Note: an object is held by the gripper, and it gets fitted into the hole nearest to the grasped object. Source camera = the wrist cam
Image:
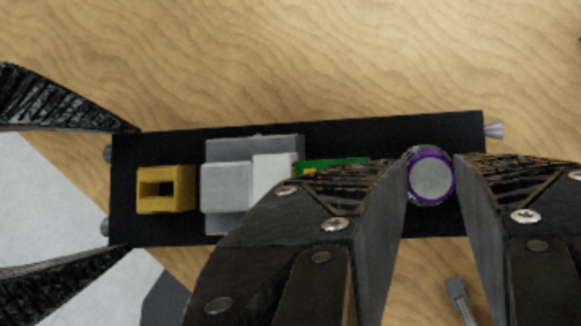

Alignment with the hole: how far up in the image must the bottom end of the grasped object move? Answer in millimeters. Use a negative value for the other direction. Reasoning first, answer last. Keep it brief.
Leading end at x=430, y=171, hole at x=425, y=175
Gap along the axis ≈ 2.7 mm
Pushed straight in, it lands at x=430, y=171
Its miss has a component of 3.9 px up in the image
Scale that way ≈ 2.7 px/mm
Offset = 3.9 / 2.7 = 1.4 mm
Answer: -1.4

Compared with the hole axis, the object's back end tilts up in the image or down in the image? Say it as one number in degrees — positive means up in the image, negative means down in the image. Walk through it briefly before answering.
Leading end at x=430, y=171
10 mm back along its center line: x=430, y=178
If it were straight, that would be at x=430, y=173
The difference has a component of 5.4 px down in the image
At about 2.95 px/mm, that's 5.4 / 2.95 = 1.8 mm
Its back end leans asin(1.8 / 10) = 10° that way, so its leading end points up in the image
Answer: -10

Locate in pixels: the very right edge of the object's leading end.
x=455, y=171

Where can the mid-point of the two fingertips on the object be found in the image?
x=430, y=171
